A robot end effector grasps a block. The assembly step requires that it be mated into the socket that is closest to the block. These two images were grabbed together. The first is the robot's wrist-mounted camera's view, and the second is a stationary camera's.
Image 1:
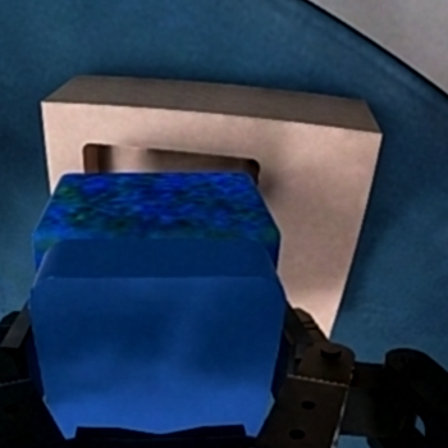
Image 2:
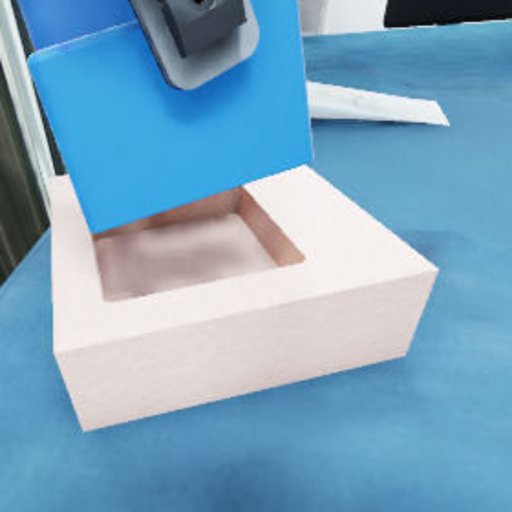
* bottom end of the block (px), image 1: (156, 258)
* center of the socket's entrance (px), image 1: (167, 227)
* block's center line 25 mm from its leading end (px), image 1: (156, 297)
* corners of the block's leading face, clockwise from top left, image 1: (58, 173), (253, 172), (238, 328), (73, 330)
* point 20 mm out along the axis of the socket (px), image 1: (156, 257)
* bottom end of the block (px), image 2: (179, 178)
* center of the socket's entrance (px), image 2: (182, 230)
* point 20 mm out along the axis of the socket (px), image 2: (178, 178)
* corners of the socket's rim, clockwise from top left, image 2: (86, 207), (237, 179), (309, 261), (102, 304)
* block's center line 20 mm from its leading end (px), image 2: (163, 115)
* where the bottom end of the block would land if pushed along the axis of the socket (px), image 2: (182, 230)
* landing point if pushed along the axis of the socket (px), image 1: (167, 228)
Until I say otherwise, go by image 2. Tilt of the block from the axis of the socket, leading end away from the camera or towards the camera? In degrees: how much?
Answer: 11° towards
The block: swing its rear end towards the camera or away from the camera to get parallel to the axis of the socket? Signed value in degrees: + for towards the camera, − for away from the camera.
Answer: 11
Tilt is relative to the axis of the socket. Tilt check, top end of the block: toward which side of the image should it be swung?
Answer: Right
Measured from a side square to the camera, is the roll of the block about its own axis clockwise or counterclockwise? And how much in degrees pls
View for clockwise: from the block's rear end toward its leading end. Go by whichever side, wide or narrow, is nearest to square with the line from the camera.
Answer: 10° counterclockwise
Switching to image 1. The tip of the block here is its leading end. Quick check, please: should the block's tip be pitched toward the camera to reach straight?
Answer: Yes
